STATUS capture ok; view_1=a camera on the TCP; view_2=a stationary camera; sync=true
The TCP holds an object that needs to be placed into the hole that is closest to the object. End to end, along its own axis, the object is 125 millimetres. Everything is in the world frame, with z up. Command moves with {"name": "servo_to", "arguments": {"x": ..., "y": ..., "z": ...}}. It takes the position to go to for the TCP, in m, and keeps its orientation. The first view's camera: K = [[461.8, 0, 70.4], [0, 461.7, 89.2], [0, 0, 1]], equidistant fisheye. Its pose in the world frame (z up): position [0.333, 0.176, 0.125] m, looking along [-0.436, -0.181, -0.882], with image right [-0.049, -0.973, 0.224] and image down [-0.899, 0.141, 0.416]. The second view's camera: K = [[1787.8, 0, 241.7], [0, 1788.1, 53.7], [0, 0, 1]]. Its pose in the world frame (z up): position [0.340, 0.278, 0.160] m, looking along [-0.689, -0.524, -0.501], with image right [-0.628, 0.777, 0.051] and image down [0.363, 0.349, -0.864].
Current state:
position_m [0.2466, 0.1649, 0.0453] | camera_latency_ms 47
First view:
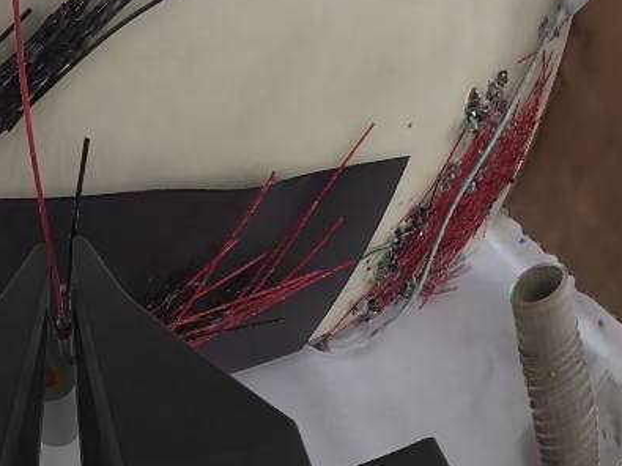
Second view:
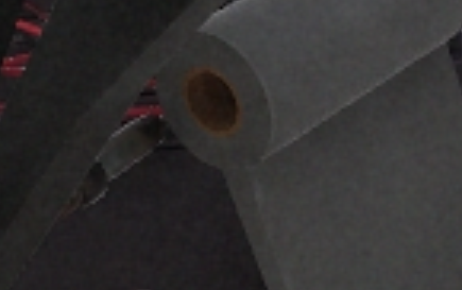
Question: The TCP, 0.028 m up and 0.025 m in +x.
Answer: {"name": "servo_to", "arguments": {"x": 0.2716, "y": 0.1649, "z": 0.0733}}
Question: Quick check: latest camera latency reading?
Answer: 47 ms
